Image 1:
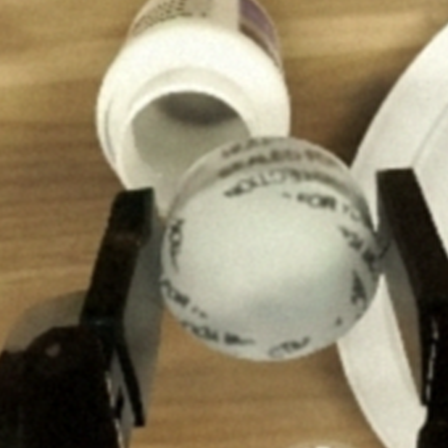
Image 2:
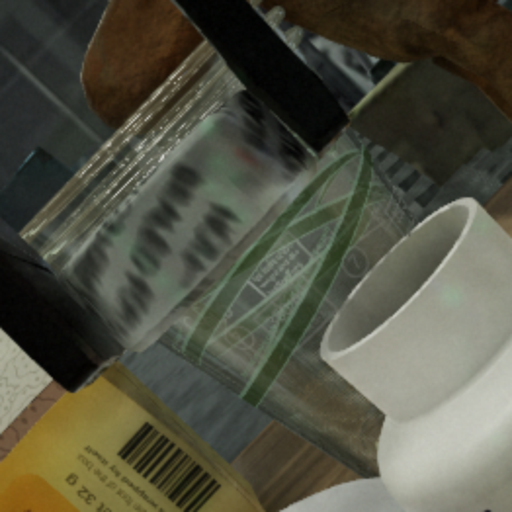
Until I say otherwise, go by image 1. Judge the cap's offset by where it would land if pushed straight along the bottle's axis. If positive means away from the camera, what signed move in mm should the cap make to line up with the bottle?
-6.2 mm
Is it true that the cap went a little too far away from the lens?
Yes
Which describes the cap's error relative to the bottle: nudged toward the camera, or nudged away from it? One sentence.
It's nudged away from the camera.
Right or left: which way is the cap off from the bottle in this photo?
It's off to the right.
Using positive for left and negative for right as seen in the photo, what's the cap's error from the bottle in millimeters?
-16.6 mm
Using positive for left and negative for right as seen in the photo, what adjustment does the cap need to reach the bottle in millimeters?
+16.6 mm
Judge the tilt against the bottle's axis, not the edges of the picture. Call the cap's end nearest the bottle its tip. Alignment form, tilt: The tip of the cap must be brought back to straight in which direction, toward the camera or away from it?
The tip must be brought back 5° away from the camera.
